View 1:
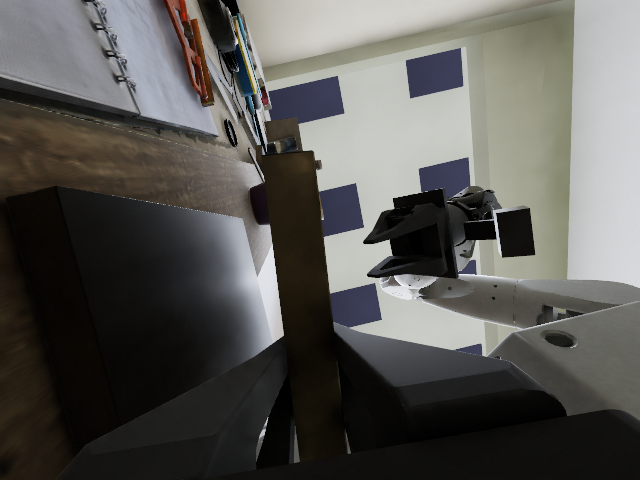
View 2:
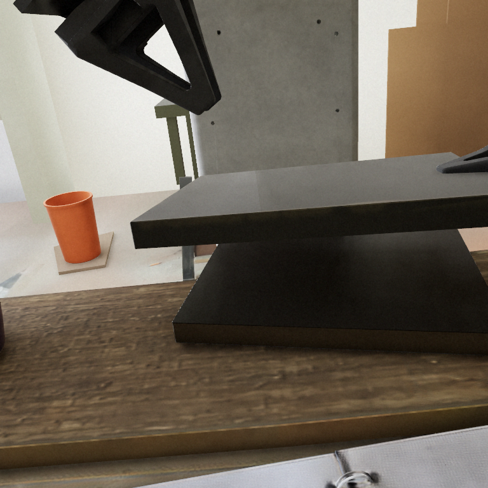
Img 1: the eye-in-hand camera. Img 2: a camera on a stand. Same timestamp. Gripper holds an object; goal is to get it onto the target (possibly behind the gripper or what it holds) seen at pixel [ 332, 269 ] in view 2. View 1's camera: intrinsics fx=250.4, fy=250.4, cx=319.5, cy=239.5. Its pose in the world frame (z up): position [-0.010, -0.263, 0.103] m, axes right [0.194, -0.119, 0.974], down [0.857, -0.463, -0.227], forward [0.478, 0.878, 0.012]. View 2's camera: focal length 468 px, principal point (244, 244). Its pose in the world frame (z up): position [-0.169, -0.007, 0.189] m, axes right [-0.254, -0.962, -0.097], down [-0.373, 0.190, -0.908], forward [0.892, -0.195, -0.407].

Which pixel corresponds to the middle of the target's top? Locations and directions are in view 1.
(227, 312)
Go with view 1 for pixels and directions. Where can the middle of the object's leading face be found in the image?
(297, 299)
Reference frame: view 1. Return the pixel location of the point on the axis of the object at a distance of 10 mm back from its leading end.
(310, 297)
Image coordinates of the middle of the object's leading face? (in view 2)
(317, 204)
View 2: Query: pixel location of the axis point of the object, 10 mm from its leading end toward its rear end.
(316, 190)
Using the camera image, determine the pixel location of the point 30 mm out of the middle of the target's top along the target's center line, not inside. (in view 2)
(331, 230)
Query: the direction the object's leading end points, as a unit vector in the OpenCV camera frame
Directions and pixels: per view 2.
[0.12, 0.95, 0.29]
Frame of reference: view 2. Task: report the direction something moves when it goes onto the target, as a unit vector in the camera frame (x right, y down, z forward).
[0.10, 0.91, 0.41]
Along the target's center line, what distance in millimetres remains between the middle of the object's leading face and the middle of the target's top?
46.8 mm
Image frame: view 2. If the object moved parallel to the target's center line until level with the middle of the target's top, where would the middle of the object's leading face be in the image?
(319, 266)
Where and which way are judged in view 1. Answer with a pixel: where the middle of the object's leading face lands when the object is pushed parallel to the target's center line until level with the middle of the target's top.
(233, 314)
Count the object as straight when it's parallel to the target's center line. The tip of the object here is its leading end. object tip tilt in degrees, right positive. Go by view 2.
2
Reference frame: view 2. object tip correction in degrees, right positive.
-2
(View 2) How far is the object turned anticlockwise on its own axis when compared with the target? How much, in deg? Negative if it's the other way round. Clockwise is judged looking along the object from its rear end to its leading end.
2
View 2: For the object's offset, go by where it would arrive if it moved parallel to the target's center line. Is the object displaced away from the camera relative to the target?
Yes
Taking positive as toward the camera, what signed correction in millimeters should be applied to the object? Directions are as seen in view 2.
+4.7 mm
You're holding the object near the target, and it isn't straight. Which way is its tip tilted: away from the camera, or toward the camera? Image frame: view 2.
toward
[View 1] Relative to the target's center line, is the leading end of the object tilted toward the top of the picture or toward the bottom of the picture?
up
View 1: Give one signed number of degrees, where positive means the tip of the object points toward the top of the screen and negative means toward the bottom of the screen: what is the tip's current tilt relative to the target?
6
